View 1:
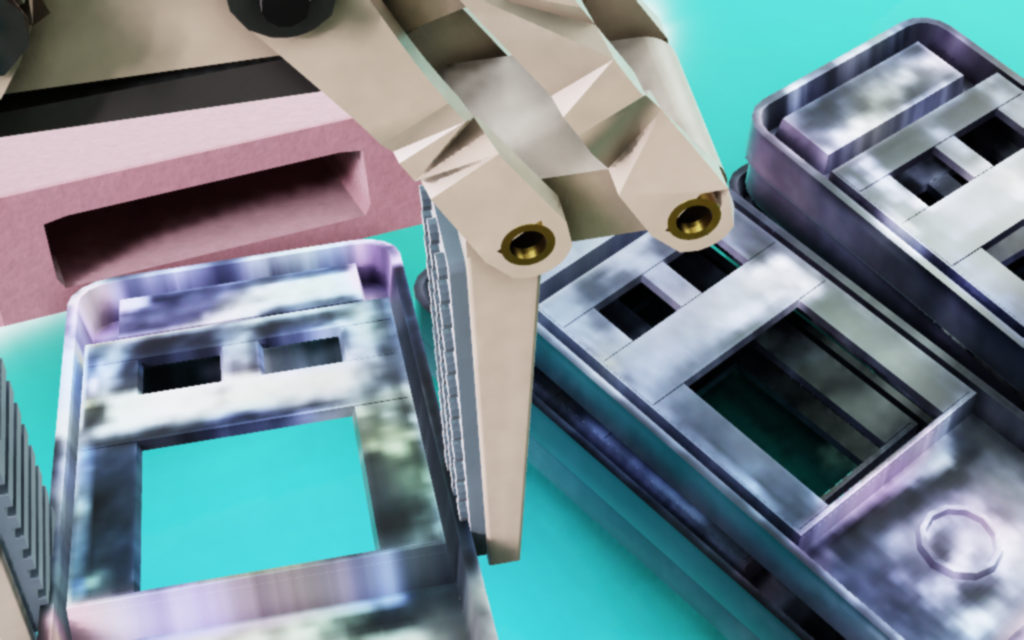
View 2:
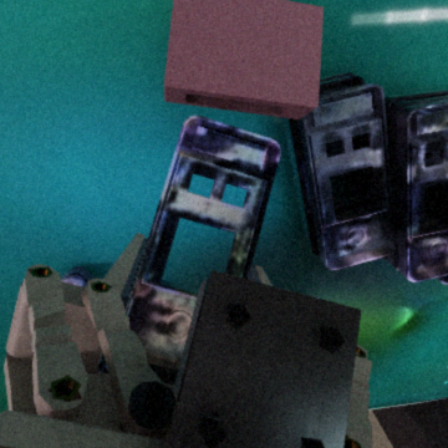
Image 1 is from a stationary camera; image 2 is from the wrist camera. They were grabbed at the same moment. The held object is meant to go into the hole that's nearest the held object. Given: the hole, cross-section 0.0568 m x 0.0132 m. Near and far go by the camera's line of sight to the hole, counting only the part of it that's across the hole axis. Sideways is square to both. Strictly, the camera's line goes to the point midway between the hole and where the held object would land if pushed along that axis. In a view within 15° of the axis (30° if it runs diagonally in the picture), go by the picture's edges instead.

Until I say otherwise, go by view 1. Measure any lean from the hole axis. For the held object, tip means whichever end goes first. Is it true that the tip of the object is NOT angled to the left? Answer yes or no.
yes
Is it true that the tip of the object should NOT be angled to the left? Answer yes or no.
no
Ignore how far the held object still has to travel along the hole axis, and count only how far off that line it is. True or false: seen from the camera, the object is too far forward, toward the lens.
False
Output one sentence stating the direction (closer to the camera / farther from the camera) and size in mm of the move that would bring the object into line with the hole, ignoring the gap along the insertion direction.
Move it 8.9 mm closer to the camera.
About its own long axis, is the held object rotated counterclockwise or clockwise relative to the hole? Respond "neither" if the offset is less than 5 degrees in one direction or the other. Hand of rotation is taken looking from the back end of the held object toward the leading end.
neither
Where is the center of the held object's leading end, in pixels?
[239, 288]
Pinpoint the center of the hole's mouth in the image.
[212, 217]
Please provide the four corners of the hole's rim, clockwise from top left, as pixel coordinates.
[42, 221], [362, 147], [372, 214], [59, 289]
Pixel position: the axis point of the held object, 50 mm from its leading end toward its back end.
[251, 443]
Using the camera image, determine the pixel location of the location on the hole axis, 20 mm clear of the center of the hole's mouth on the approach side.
[237, 263]
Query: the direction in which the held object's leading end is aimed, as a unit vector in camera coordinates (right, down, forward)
[-0.17, -0.48, 0.86]
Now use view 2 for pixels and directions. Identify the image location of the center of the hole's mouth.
[238, 105]
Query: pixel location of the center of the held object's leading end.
[234, 129]
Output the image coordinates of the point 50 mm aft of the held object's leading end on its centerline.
[209, 215]
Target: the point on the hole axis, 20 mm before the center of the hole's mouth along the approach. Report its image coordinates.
[235, 141]
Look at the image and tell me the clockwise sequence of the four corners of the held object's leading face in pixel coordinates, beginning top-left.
[192, 113], [278, 140], [271, 144], [191, 118]
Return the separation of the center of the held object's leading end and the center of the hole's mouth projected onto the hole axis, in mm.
11.4 mm
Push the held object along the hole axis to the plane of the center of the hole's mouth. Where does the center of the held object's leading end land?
[235, 110]
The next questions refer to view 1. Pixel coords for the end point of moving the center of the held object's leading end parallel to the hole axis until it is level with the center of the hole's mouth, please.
[225, 262]
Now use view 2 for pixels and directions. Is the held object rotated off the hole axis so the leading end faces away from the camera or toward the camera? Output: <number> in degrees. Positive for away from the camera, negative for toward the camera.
1
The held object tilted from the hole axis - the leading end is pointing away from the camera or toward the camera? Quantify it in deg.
away, 1 degree
